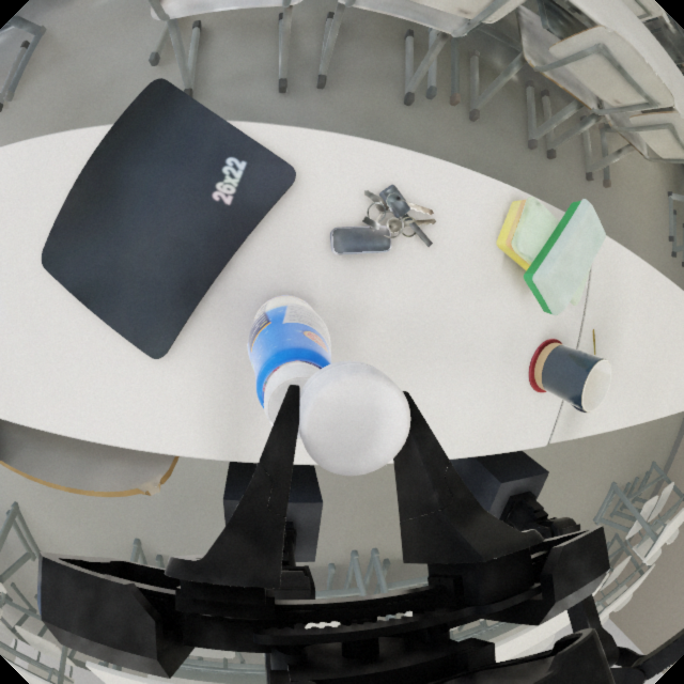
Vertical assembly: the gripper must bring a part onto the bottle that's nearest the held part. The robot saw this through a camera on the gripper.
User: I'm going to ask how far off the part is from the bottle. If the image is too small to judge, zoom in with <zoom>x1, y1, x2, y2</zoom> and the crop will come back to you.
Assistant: <zoom>210, 290, 430, 510</zoom>
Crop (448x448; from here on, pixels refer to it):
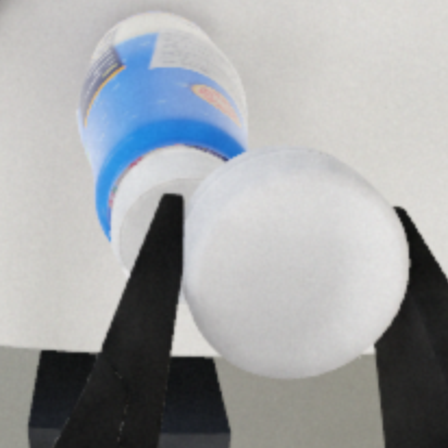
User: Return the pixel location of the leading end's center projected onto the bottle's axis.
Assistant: [195, 284]
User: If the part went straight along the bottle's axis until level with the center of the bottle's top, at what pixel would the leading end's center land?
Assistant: [260, 207]
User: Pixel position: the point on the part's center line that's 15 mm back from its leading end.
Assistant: [297, 271]
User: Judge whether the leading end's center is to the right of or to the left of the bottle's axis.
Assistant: right
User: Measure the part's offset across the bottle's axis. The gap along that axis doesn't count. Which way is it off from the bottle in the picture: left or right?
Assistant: Right
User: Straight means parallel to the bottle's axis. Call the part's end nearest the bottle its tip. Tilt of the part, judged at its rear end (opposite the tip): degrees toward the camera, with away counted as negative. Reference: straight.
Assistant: 6°
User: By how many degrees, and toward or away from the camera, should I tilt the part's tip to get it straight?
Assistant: 6 degrees, toward the camera.
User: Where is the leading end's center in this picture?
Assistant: [279, 244]
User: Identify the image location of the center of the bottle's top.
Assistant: [186, 242]
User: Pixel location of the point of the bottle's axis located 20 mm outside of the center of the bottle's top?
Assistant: [195, 284]
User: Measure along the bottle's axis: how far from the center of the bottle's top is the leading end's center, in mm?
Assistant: 20.0 mm
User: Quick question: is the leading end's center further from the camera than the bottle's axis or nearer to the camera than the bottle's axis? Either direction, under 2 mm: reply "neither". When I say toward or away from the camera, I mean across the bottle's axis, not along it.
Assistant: nearer
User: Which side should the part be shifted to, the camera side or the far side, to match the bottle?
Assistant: The far side, 2.5 mm.
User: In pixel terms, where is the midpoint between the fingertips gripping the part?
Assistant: [271, 211]
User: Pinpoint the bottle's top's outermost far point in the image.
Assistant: [209, 300]
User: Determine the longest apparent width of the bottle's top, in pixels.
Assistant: 143 px
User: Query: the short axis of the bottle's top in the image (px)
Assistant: 128 px
